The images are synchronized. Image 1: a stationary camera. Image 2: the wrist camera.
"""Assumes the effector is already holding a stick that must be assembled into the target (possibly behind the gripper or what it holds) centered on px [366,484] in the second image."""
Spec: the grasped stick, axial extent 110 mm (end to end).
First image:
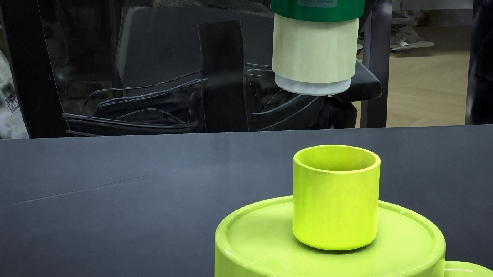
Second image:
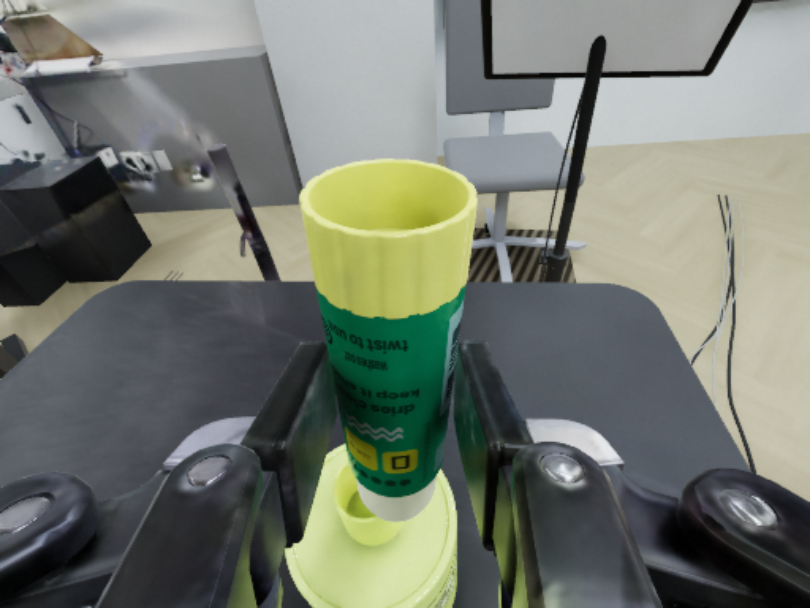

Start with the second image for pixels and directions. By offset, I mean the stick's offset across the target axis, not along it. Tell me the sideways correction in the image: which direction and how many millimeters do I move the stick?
Left, 11.1 mm

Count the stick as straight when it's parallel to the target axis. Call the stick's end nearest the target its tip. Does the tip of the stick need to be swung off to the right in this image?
Yes.

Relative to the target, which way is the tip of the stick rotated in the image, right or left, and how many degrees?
Left, 4 degrees

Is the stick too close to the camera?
Yes.
